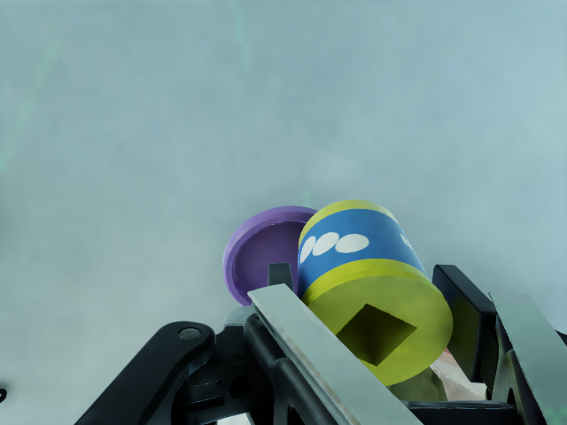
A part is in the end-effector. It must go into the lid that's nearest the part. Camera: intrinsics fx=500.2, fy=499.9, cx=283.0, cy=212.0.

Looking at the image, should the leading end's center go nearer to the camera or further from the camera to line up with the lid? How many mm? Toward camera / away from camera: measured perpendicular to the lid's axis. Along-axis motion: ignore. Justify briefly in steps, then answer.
Leading end at [349, 240], lid at [287, 268]
Gap along the axis ≈ 7.7 mm
Pushed straight in, it lands at [344, 230]
Its miss has a component of 19.0 px nearer to the camera
Scale that way ≈ 2.09 px/mm
Offset = 19.0 / 2.09 = 9.1 mm
Answer: further, 9.1 mm
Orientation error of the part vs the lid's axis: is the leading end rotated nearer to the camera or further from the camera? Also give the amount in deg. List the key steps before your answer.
If it were straight, the part would be seen about 35° from end-on
It's seen about 37° from end-on
Its tail end leans 37 - 35 = 2° further from the camera, so its leading end points nearer to the camera
Answer: nearer, 2°
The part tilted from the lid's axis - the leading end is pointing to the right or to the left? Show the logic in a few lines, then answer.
Leading end at [349, 240]
30 mm back along its center line: [362, 294]
If it were straight, that would be at [371, 289]
The difference has a component of 10.0 px to the left
At about 3.1 px/mm, that's 10.0 / 3.1 = 3.2 mm
Its tail end leans asin(3.2 / 30) = 6° that way, so its leading end points to the right
Answer: right
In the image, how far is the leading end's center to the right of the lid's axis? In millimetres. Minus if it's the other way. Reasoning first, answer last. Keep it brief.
Leading end at [349, 240], lid at [287, 268]
Gap along the axis ≈ 7.7 mm
Pushed straight in, it lands at [344, 230]
Its miss has a component of 65.9 px to the right
Scale that way ≈ 2.54 px/mm
Offset = 65.9 / 2.54 = 25.9 mm
Answer: 25.9
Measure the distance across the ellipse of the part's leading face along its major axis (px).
102 px
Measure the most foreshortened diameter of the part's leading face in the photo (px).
80 px
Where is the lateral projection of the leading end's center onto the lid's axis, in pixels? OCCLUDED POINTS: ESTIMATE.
[290, 280]
